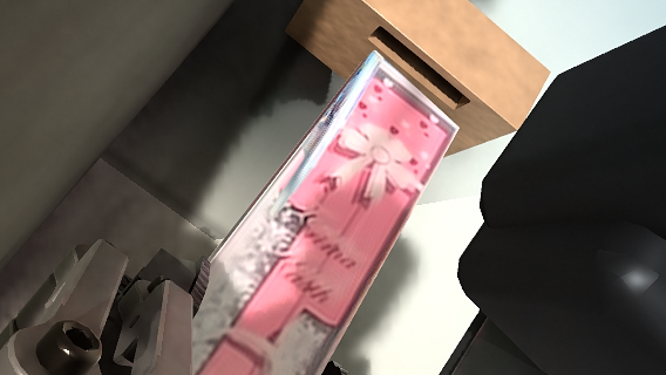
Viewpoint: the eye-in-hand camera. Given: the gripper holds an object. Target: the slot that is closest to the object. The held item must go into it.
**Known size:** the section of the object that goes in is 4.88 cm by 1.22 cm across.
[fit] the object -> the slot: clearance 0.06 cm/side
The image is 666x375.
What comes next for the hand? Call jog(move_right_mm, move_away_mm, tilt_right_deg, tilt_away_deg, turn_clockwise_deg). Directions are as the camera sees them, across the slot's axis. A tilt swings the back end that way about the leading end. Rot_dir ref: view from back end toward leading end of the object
jog(-2.8, -3.4, 1, 11, -1)
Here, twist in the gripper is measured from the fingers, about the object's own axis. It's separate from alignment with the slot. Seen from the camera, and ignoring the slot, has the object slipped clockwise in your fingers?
Yes
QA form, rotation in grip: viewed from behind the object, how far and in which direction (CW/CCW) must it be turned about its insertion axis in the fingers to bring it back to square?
2° CCW
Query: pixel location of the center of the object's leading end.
(410, 94)
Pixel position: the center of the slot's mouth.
(418, 69)
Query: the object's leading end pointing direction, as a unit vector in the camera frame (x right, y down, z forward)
[0.53, -0.69, 0.49]
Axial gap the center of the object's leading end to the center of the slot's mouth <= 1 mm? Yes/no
No
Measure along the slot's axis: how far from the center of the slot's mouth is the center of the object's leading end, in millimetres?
11 mm
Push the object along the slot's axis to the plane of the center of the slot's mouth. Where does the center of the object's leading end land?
(421, 76)
